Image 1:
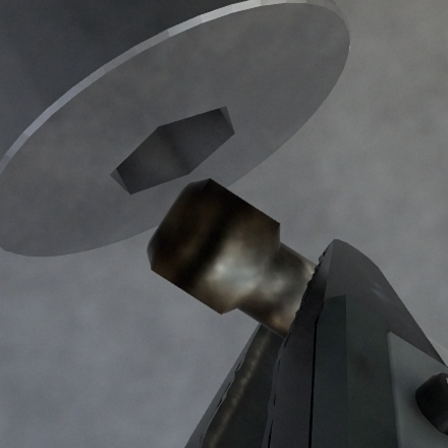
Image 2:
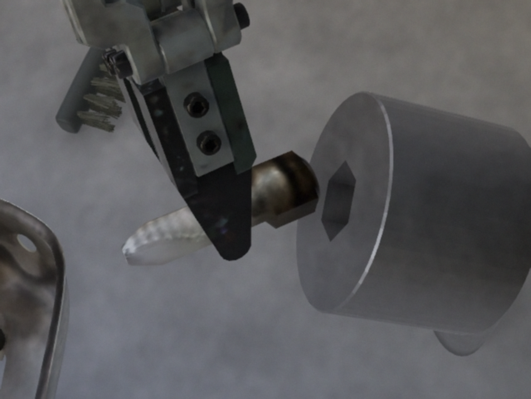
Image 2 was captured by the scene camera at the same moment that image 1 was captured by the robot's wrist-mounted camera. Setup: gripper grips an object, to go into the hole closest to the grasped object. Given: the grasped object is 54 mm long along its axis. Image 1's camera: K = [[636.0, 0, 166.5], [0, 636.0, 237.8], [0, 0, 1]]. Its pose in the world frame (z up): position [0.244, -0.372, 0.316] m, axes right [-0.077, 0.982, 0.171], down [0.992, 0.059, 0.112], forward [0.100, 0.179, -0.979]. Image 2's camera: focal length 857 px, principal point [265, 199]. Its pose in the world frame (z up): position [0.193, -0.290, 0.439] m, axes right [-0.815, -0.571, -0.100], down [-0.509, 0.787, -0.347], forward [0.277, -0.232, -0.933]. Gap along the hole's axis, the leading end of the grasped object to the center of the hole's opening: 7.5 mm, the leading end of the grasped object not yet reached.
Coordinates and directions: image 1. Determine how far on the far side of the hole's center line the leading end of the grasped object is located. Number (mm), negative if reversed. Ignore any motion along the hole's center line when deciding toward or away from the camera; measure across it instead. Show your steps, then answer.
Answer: Image 1: leading end at [165, 215], hole at [175, 153]
Image 2: leading end at [311, 178], hole at [337, 201]
Let g be the gap along the axis, d the offset away from image 1's camera, and s the offset to the right in image 1
s ≈ -5.9 mm
In image 1 it looks 7.2 mm out along the axis: 0.93 g + 0.37 d + 0.01 s = 7.2
In image 2 it looks -4.7 mm across the axis (down is positive): 0.51 d + 0.86 s = -4.7
Solving: g = 7.5 mm, d = 0.7 mm
Final answer: 0.7
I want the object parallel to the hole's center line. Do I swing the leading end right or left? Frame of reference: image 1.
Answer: Right
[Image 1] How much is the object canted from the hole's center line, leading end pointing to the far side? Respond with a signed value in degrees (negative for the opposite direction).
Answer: -19
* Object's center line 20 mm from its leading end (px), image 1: [277, 287]
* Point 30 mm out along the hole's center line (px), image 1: [277, 327]
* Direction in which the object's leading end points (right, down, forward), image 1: [-0.84, -0.54, -0.03]
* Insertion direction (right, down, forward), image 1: [-0.47, -0.84, 0.27]
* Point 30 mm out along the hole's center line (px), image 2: [233, 179]
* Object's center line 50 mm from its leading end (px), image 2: [140, 249]
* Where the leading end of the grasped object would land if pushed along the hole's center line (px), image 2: [336, 183]
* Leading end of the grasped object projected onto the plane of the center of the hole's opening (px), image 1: [142, 173]
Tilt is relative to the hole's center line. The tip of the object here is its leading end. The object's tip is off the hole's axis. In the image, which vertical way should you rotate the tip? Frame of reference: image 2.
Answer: Down
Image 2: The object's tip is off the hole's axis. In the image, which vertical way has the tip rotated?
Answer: Up
